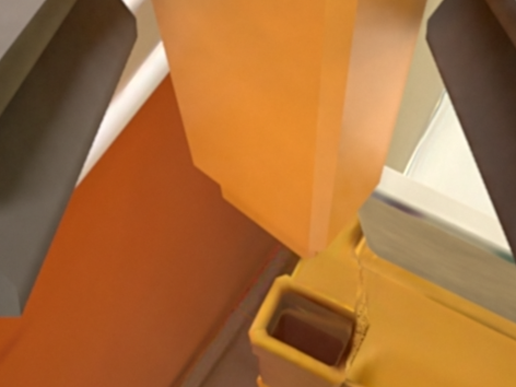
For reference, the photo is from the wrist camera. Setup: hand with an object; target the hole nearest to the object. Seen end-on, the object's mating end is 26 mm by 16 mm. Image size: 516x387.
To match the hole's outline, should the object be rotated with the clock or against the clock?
against
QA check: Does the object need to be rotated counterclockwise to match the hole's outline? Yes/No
Yes
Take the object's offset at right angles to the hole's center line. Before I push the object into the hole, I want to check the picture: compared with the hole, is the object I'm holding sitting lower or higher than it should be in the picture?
higher
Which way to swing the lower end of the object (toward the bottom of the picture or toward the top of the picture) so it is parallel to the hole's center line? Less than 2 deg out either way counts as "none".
up
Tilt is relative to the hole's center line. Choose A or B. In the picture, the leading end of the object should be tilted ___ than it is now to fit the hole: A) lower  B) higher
B
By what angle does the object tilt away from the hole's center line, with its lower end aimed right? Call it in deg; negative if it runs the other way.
1
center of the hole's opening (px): (309,328)
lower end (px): (285,200)
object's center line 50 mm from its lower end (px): (284,98)
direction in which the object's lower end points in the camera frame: [0.01, 0.39, 0.92]
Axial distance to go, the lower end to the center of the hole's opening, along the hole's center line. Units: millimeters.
Can't tell exactly when looking along the axis: probably 109 to 141 mm. A look from the side would help.
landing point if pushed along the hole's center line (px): (279,301)
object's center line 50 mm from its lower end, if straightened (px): (290,112)
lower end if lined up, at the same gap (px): (333,241)
